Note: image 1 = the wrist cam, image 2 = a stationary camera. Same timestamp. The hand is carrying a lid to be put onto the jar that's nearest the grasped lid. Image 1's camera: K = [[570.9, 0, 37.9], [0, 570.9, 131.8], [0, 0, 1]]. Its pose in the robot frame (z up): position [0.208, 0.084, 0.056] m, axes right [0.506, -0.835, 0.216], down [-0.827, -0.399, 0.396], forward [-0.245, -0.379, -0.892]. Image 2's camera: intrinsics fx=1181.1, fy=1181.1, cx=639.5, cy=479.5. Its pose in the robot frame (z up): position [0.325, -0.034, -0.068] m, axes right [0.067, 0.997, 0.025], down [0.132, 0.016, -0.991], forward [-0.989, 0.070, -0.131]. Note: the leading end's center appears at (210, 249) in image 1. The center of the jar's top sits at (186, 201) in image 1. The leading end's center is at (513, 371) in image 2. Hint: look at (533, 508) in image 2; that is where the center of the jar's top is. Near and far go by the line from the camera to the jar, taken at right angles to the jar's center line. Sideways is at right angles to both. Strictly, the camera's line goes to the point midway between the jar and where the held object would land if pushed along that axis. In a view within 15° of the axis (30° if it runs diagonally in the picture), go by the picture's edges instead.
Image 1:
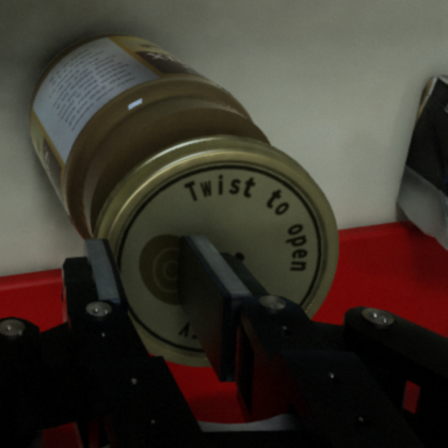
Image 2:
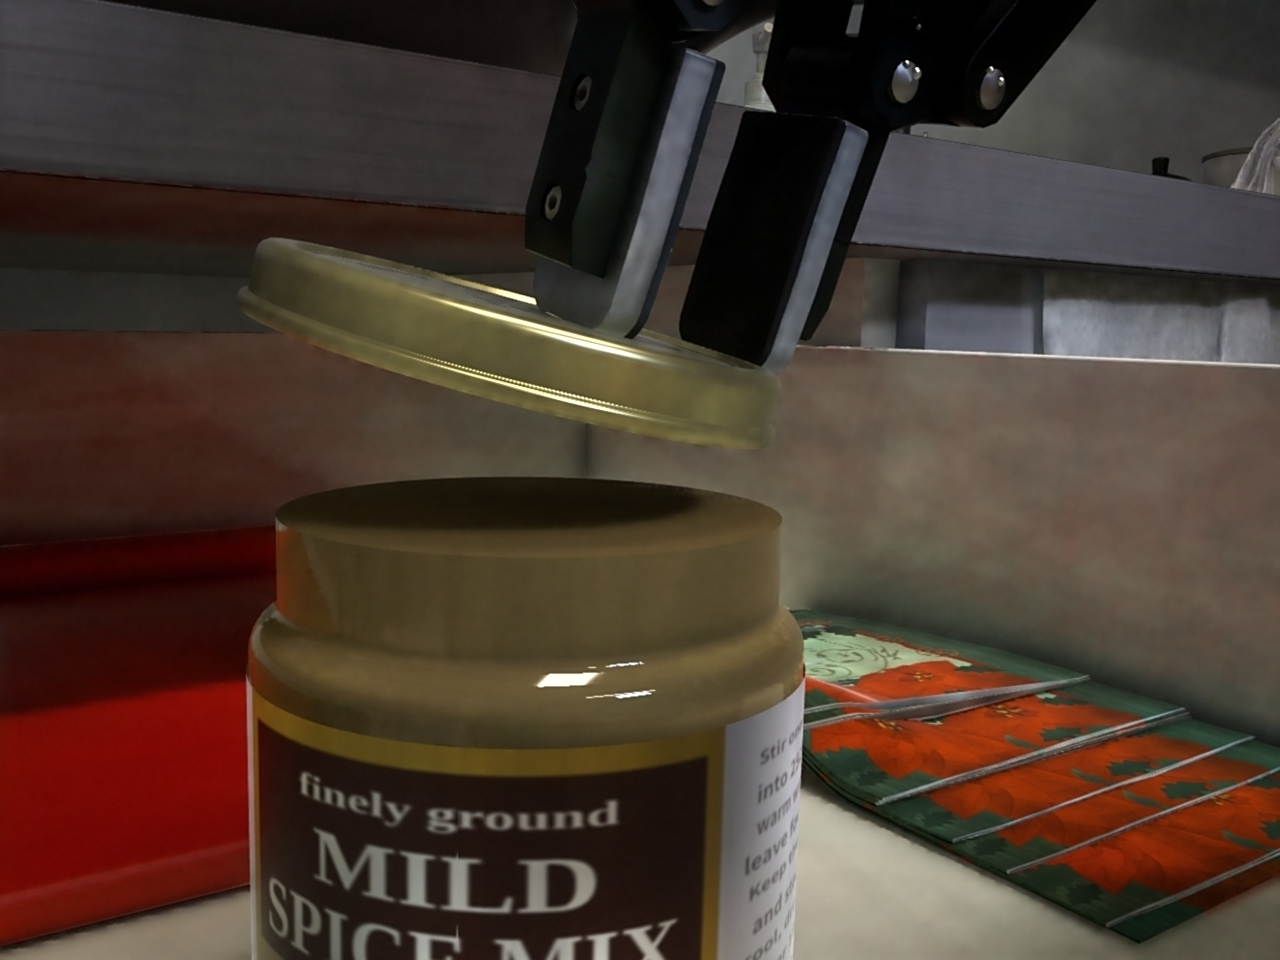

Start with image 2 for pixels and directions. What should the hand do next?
Tilt the lid's rear end 14 degrees left and 3 degrees away from the camera, pivoting on its leading end. Move the lid 3 mm right and 6 mm toward the camera. Then guide it straight on.
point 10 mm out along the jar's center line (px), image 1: (200, 217)
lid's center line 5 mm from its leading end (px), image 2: (522, 335)
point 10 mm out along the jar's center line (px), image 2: (534, 434)
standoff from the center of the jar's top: 18 mm
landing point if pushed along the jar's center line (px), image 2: (511, 502)
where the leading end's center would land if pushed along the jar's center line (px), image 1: (183, 218)
